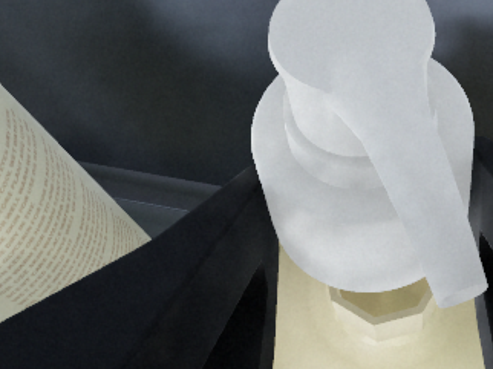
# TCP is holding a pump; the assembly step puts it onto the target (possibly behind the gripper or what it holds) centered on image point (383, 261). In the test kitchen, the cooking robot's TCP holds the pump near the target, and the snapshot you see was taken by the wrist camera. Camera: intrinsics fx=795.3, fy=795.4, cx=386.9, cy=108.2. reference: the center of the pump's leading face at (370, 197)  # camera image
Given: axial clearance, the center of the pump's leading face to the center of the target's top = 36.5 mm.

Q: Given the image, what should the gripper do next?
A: Swing the pump's top 7 degrees closer to the camera, pivoting on its bottom. Then push it straight on.
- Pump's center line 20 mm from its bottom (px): (361, 125)
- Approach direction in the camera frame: [0.04, 0.46, 0.89]
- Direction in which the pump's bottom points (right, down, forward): [0.04, 0.56, 0.83]
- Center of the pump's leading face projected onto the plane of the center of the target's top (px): (381, 266)
